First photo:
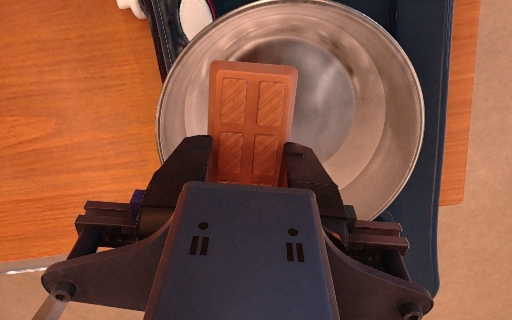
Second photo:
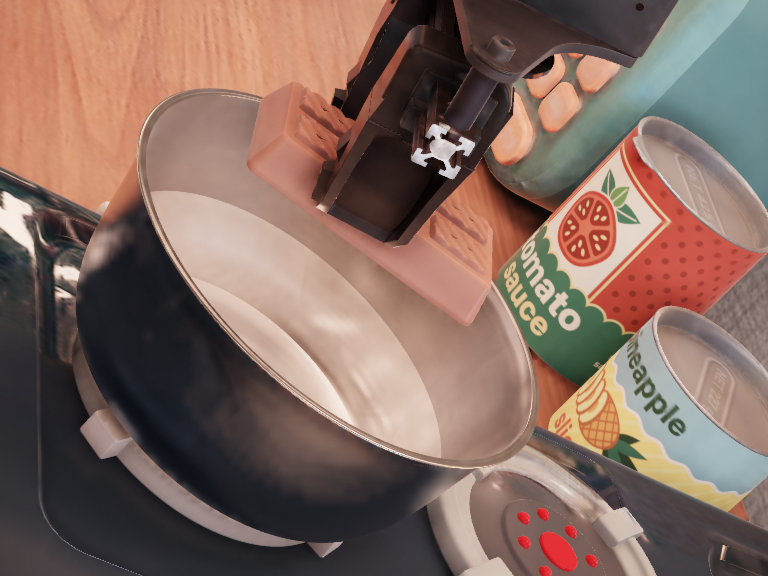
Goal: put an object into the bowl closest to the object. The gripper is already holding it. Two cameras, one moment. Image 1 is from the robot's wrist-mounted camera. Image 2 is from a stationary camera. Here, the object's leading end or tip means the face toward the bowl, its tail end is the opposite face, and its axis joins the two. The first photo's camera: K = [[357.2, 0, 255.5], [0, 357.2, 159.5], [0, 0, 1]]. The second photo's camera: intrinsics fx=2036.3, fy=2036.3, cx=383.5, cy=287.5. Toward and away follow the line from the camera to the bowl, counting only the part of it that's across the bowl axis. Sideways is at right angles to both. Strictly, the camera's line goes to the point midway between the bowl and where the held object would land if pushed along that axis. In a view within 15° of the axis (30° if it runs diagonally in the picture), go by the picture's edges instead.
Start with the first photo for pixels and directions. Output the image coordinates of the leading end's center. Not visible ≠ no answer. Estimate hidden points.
(248, 144)
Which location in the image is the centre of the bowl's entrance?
(289, 141)
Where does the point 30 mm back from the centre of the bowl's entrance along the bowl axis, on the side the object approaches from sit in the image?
(295, 170)
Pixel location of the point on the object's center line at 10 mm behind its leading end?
(247, 152)
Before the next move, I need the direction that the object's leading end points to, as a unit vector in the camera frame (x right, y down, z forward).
[-0.01, -0.36, 0.93]
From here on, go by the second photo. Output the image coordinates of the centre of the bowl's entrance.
(347, 269)
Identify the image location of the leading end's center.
(363, 212)
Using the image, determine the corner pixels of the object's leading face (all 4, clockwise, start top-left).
(260, 96), (471, 253), (468, 330), (244, 167)
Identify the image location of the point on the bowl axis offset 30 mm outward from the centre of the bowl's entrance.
(425, 183)
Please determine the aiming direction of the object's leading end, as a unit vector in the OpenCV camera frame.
[-0.64, 0.63, 0.45]
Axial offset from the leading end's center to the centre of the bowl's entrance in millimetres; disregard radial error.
5.5 mm
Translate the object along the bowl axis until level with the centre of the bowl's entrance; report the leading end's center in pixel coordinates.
(349, 228)
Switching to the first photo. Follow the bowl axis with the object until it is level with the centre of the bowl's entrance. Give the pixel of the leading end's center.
(248, 139)
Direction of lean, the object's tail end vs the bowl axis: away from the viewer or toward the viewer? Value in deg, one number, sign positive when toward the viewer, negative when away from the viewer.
2
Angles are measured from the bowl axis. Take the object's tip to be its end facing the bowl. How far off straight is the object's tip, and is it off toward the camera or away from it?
2°, away from the camera
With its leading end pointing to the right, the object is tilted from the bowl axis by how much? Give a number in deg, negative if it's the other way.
-1
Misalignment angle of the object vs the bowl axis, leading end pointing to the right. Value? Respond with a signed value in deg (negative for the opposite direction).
-1
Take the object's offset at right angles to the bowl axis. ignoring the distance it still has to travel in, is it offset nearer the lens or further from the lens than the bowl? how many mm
nearer the lens, 2.3 mm
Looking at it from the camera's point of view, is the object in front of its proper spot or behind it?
front
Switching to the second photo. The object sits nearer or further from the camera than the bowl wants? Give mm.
Further, 16.9 mm.
